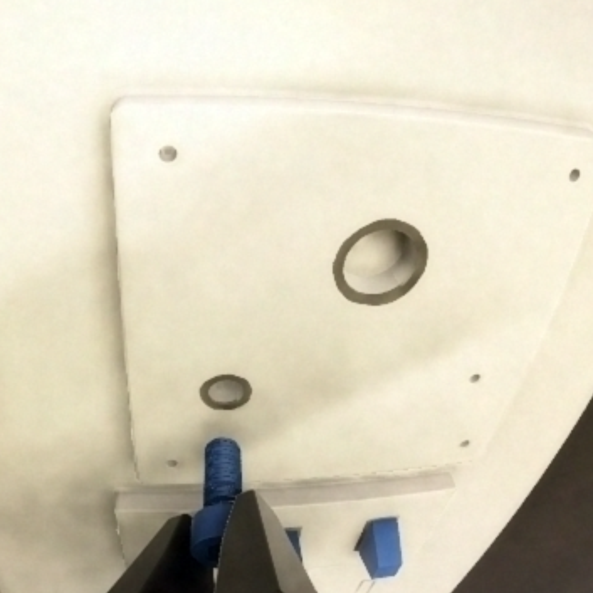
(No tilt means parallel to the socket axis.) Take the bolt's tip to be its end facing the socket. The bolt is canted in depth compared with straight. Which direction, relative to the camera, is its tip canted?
Away from the camera

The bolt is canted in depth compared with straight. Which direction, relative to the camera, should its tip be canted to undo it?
Toward the camera

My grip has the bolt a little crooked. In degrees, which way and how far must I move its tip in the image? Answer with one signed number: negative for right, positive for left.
3.3°

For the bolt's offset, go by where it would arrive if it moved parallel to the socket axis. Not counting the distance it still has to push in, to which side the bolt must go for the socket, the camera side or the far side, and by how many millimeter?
To the camera side, 2.4 mm.

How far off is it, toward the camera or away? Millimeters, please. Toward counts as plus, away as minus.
-2.4 mm

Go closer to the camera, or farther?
Closer.

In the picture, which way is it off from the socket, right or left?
left
